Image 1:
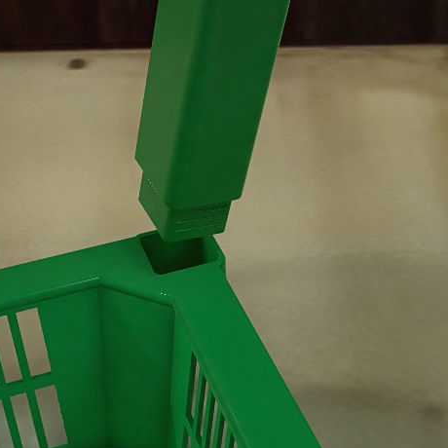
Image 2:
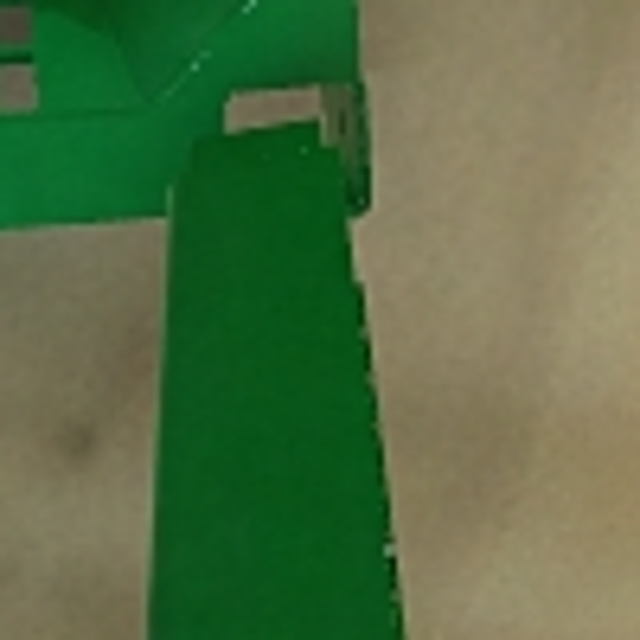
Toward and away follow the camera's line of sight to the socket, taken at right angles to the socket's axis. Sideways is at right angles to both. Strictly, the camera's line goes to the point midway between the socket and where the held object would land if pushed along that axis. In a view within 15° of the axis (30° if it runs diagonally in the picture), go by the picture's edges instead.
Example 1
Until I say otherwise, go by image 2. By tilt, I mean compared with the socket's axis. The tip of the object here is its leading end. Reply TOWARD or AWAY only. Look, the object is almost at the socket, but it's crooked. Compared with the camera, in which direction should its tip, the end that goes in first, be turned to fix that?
AWAY
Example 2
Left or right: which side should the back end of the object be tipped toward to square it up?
Right
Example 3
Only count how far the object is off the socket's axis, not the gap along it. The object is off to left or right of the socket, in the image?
Left
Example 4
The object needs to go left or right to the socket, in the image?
Right
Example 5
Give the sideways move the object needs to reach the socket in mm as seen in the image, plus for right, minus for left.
+5.0 mm
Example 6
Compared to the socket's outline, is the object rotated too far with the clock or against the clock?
against
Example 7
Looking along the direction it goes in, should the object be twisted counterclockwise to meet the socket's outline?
No.
